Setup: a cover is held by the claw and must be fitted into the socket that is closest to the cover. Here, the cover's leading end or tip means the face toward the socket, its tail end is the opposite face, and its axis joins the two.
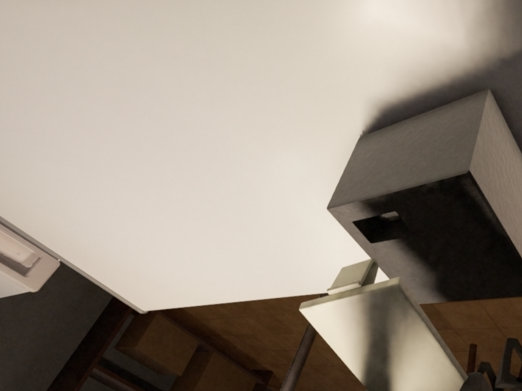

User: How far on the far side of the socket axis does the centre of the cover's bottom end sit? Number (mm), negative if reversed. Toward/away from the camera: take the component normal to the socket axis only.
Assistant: -0.5

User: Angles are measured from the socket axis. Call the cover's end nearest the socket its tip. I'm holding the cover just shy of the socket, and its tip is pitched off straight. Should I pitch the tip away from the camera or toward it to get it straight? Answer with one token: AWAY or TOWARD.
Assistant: TOWARD

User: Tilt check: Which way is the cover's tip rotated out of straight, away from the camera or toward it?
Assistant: The tip is rotated 14° away from the camera.

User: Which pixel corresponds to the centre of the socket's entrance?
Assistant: [382, 228]

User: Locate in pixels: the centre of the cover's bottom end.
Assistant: [361, 264]

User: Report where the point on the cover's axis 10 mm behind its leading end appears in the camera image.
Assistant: [350, 292]

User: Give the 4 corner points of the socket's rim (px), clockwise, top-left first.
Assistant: [351, 221], [395, 211], [414, 235], [370, 243]

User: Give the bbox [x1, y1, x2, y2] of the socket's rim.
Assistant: [351, 211, 414, 243]

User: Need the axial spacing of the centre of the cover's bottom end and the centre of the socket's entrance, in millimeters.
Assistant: 13.5 mm

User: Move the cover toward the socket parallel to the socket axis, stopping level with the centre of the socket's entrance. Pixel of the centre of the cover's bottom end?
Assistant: [375, 225]

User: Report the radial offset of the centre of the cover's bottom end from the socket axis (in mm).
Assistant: 2.1 mm
